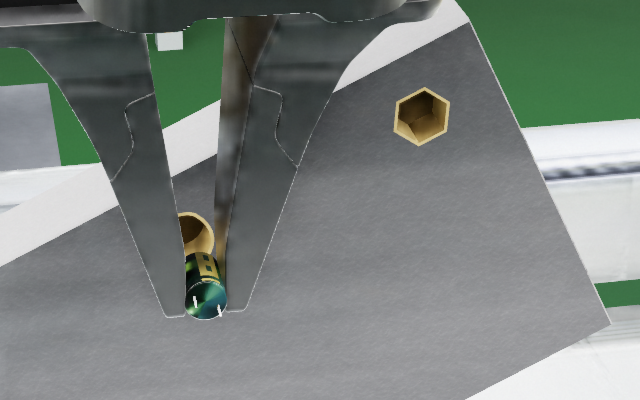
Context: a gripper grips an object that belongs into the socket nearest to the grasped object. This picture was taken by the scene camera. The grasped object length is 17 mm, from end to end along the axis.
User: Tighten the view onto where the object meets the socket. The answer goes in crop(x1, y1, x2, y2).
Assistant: crop(100, 110, 320, 330)
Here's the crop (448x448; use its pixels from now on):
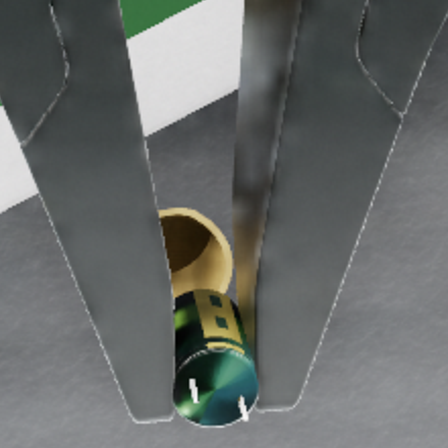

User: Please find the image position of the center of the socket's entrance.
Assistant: [169, 266]

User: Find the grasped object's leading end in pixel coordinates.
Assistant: [199, 325]

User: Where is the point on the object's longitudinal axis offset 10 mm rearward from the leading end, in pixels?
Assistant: [211, 373]

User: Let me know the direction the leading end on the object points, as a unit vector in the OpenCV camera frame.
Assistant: [-0.17, -0.41, 0.90]

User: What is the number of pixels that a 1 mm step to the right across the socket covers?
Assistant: 9.9

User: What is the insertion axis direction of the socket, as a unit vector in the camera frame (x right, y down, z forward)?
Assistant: [-0.18, -0.40, 0.90]

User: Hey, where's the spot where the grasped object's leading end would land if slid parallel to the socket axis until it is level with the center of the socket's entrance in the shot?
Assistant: [172, 226]

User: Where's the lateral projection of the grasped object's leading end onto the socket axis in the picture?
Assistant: [196, 367]

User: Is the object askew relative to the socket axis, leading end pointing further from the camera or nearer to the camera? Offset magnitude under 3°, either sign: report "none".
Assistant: none

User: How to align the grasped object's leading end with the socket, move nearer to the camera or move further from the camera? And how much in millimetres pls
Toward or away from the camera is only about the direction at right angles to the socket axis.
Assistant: 4 mm further

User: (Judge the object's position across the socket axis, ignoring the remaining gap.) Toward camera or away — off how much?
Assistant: 4 mm toward the camera.
